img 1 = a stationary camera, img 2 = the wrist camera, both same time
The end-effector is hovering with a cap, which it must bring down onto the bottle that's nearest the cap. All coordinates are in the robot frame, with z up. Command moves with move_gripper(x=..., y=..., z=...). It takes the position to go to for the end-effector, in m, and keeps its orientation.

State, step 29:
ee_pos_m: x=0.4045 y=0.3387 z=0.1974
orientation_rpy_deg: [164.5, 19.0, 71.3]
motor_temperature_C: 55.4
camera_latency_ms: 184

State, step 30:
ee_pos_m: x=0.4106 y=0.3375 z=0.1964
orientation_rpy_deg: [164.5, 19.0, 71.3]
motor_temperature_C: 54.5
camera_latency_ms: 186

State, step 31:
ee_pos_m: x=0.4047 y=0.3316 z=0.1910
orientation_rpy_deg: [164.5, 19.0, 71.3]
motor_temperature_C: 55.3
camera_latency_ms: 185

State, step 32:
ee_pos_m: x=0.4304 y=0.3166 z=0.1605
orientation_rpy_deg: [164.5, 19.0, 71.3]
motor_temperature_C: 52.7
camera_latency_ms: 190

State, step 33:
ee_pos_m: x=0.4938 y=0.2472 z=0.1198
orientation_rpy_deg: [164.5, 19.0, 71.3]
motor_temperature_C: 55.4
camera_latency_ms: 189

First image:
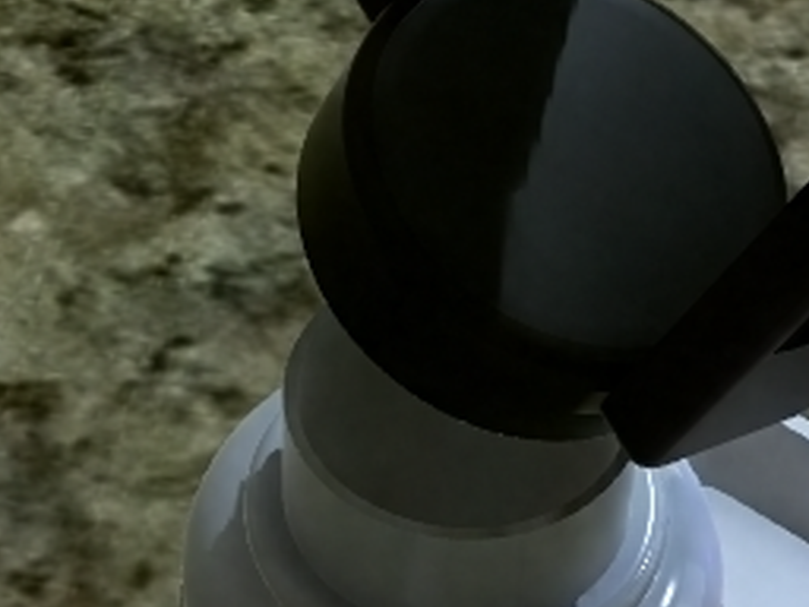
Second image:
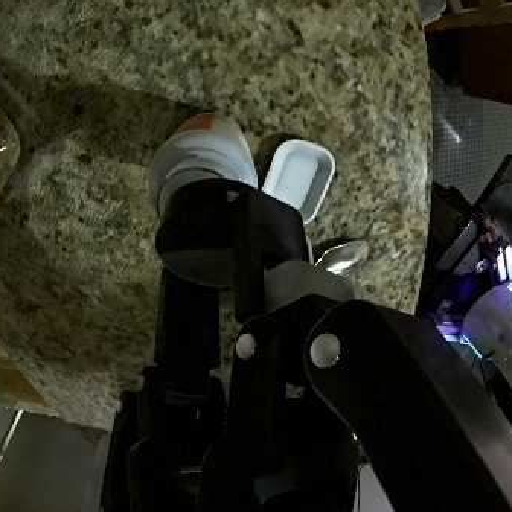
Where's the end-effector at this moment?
x=0.4938 y=0.2472 z=0.1198
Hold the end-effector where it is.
move_gripper(x=0.4938, y=0.2472, z=0.1198)
